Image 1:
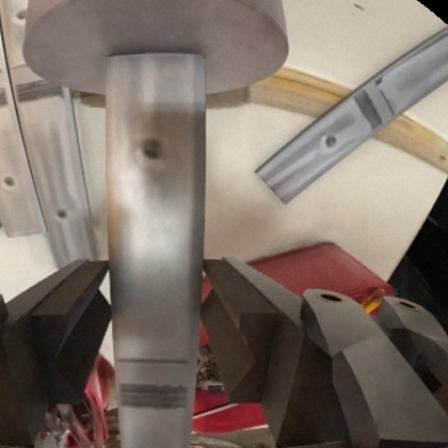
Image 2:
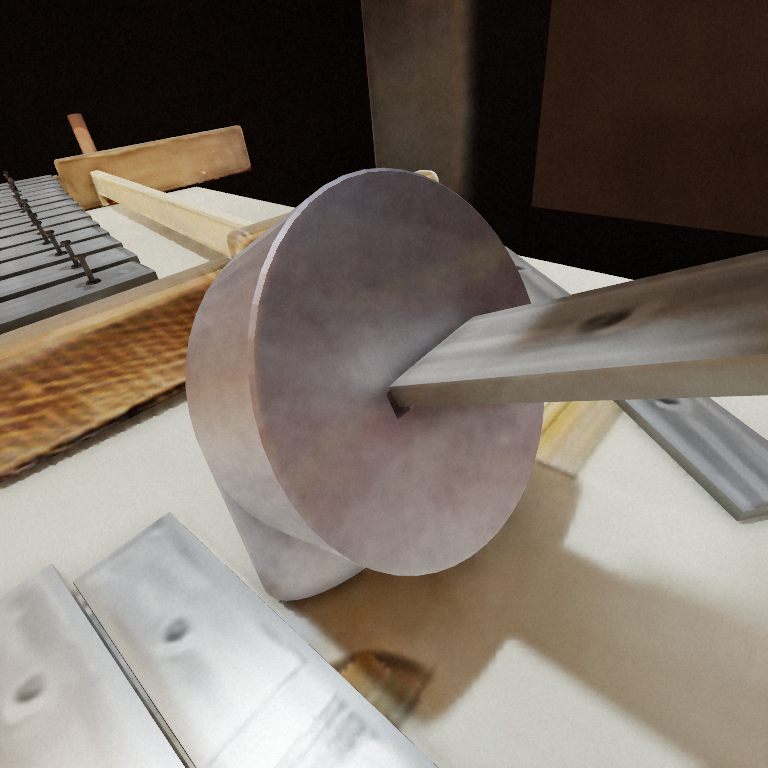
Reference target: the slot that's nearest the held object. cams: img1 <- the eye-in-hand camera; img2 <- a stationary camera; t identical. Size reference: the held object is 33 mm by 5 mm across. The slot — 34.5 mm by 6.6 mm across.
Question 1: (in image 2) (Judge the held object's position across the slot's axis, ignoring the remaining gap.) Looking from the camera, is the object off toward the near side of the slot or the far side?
Near side
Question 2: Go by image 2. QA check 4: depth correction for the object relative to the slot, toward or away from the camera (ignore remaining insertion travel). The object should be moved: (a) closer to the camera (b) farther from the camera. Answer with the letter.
b
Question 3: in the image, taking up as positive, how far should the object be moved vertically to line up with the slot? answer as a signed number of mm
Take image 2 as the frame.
-2.5 mm
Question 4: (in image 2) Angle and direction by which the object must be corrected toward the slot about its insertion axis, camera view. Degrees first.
3° clockwise
